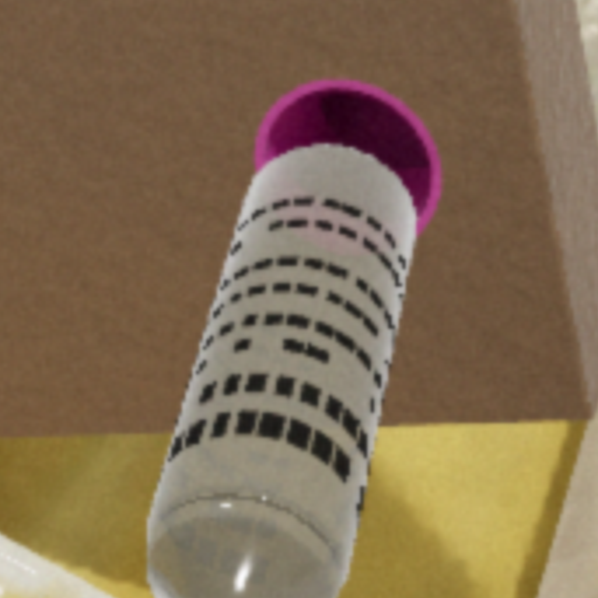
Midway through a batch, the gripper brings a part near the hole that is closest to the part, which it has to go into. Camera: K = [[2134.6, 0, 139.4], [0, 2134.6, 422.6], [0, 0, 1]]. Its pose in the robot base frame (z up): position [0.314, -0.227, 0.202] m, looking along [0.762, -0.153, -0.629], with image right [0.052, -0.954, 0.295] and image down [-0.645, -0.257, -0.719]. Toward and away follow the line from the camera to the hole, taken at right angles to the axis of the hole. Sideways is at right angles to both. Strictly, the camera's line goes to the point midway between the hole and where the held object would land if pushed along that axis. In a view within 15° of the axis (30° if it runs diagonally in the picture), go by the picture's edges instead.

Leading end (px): (332, 209)
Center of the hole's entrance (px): (346, 169)
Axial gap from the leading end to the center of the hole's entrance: 12.6 mm
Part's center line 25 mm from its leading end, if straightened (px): (253, 328)
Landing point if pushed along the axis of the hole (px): (366, 156)
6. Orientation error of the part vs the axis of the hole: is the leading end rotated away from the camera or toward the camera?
Toward
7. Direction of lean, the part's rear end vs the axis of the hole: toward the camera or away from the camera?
Away
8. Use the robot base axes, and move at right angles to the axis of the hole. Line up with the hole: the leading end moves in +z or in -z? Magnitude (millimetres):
-z, 2.5 mm
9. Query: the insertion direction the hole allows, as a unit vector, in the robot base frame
[0.94, -0.33, 0.00]
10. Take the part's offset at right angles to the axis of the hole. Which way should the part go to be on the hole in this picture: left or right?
left
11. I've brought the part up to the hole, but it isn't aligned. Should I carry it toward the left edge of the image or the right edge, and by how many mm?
The left edge, 1.0 mm
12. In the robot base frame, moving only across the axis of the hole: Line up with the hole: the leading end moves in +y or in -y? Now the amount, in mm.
+y, 1.3 mm
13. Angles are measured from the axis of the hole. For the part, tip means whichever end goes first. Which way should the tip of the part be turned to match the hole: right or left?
Right
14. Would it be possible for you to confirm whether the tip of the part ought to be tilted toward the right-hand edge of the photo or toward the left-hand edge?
It ought to be tilted toward the right-hand edge.
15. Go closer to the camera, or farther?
Farther.
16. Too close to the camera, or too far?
Too close.
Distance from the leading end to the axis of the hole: 2.9 mm
